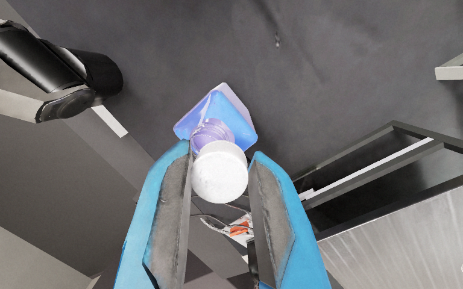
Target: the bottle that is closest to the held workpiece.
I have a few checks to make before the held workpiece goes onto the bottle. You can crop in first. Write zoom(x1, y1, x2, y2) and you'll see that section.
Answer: zoom(140, 100, 280, 240)
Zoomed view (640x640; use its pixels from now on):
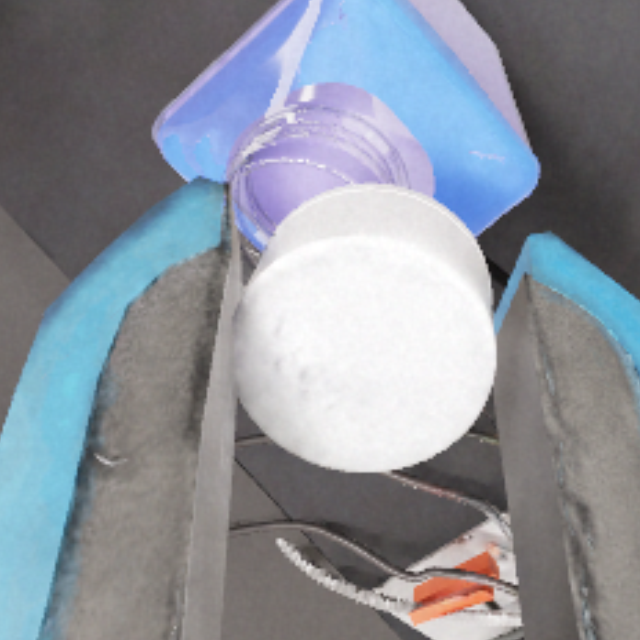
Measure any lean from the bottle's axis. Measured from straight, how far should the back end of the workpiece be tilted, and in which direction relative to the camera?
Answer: 7°, away from the camera
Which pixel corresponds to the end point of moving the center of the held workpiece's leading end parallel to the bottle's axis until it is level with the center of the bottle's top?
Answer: [377, 268]
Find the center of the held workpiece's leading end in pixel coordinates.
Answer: [373, 294]
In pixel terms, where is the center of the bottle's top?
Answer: [297, 241]
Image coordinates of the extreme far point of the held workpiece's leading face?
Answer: [344, 390]
